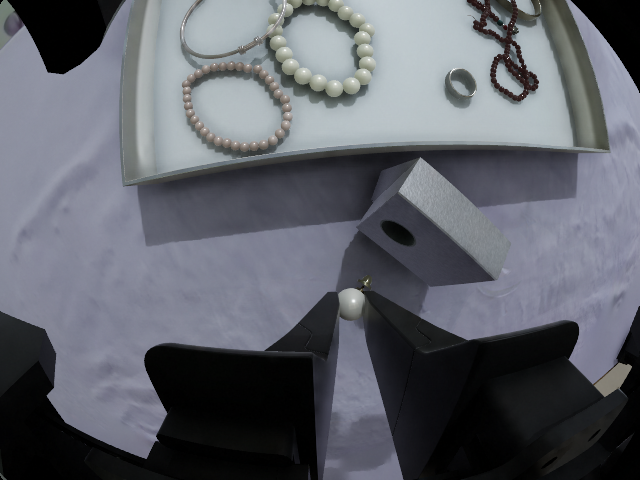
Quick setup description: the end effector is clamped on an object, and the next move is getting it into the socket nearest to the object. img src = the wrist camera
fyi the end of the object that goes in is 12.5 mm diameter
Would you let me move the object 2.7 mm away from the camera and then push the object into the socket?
Yes. It's already straight, so go ahead.

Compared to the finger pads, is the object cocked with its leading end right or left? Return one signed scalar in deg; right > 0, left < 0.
36.2

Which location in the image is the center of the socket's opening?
(397, 233)

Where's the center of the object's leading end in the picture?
(370, 276)

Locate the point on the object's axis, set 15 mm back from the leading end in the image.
(349, 306)

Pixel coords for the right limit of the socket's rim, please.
(413, 244)

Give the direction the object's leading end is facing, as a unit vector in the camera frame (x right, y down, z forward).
[0.58, -0.77, 0.26]

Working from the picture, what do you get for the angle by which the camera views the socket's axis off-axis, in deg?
64.9

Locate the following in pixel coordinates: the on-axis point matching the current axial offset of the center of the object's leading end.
(369, 277)

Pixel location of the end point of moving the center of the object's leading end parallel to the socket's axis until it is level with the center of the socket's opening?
(399, 231)
